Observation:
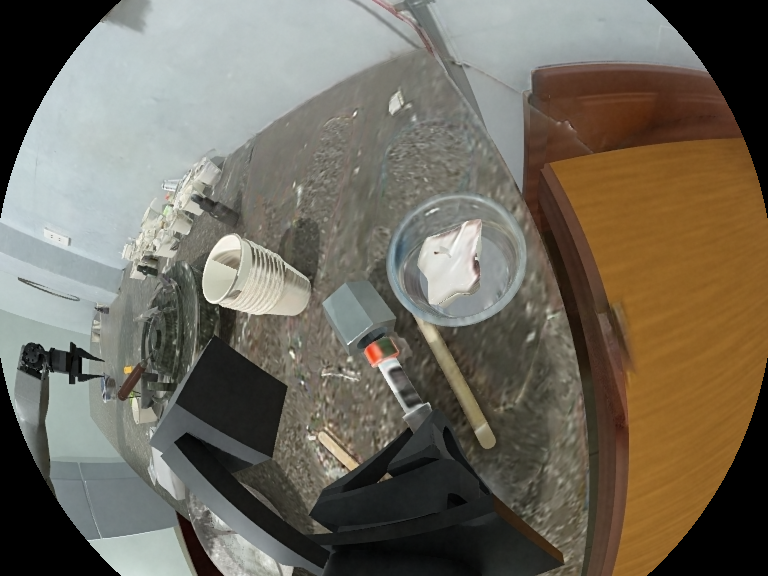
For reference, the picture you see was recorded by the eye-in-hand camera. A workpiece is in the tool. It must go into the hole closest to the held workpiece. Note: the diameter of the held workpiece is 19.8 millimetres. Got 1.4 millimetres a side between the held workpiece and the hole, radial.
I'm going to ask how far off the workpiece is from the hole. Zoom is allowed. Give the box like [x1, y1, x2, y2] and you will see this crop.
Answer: [300, 290, 450, 440]
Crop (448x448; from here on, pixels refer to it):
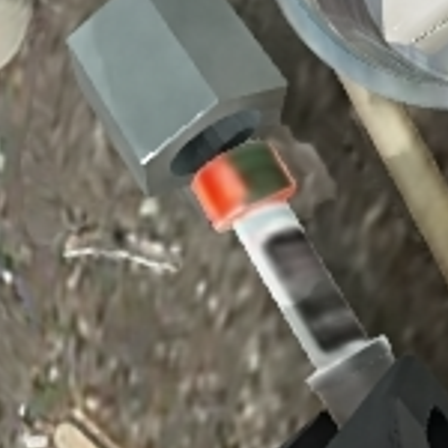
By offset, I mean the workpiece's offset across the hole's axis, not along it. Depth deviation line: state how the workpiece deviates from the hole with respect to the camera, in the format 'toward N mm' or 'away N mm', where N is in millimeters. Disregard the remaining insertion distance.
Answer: away 8.0 mm
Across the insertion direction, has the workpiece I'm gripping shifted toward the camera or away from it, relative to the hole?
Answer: It has shifted away from the camera.
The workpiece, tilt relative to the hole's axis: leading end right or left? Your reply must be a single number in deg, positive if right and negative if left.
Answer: 4.4
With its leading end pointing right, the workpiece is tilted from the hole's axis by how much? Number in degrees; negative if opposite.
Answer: 4.4
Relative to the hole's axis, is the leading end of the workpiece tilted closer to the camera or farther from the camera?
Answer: closer
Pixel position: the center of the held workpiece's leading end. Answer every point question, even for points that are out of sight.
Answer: [229, 160]
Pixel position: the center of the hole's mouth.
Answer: [216, 143]
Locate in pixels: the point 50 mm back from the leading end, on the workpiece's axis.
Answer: [344, 357]
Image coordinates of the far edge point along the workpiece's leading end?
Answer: [234, 168]
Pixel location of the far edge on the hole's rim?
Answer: [225, 157]
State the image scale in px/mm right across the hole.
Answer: 4.7
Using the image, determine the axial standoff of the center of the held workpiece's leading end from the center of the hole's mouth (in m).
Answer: 0.0021 m
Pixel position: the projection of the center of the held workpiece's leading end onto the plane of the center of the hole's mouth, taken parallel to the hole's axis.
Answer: [223, 152]
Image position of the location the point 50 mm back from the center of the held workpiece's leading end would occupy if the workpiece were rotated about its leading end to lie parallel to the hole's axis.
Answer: [360, 347]
